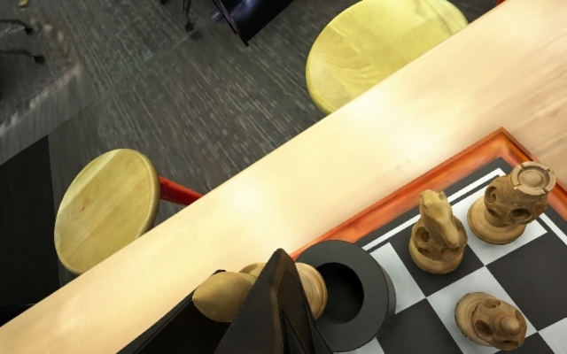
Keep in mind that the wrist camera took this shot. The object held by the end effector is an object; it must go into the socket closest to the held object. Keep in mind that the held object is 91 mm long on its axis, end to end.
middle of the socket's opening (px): (333, 292)
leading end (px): (298, 293)
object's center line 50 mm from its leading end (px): (256, 297)
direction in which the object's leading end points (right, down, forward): [0.35, 0.29, 0.89]
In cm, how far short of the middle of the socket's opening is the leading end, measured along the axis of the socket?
Hard to tell when looking along the axis: probably 0.00 to 1.80 cm. A look from the side would settle it.
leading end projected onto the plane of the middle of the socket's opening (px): (306, 294)
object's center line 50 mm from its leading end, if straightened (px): (254, 287)
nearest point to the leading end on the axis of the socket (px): (327, 291)
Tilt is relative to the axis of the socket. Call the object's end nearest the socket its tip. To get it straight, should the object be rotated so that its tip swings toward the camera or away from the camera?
Toward the camera
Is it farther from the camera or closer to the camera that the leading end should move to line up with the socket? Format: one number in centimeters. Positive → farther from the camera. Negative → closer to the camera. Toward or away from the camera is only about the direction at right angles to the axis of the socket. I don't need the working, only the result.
-1.46
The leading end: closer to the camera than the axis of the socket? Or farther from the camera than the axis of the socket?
farther
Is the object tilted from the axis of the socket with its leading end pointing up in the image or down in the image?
up
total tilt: 4°
